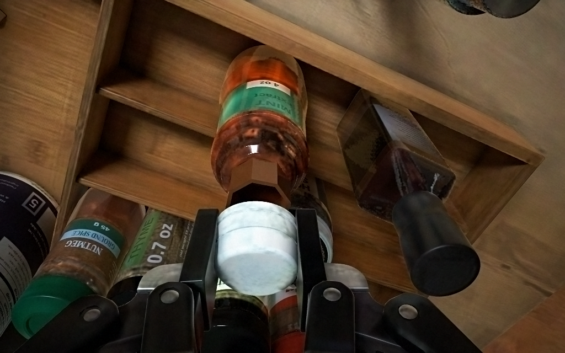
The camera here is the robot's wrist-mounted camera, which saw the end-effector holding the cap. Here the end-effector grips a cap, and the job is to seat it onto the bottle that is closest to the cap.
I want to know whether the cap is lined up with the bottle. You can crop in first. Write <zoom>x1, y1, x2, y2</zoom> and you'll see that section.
<zoom>180, 140, 350, 310</zoom>
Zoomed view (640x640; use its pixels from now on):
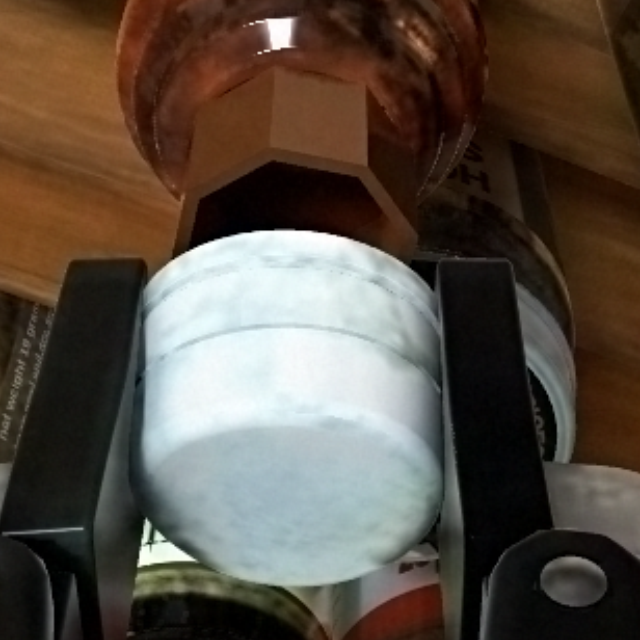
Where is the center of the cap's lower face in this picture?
(291, 331)
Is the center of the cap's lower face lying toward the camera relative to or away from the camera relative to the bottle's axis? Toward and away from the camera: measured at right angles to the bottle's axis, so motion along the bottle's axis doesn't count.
away
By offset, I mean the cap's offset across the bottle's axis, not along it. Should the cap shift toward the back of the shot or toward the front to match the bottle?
Toward the front
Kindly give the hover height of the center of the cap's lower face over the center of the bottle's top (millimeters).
6.9 mm
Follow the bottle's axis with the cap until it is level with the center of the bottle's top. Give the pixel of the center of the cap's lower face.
(293, 287)
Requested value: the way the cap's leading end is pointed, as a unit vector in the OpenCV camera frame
[-0.02, -0.69, 0.73]
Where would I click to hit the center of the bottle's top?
(292, 254)
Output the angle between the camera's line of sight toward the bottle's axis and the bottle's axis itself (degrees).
34.8°
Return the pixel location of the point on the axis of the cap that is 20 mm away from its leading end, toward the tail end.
(285, 511)
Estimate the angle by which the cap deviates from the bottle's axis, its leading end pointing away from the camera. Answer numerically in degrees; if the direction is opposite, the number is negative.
-12.7
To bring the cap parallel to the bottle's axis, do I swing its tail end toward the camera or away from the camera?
toward
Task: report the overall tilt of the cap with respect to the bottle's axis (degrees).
12.7°
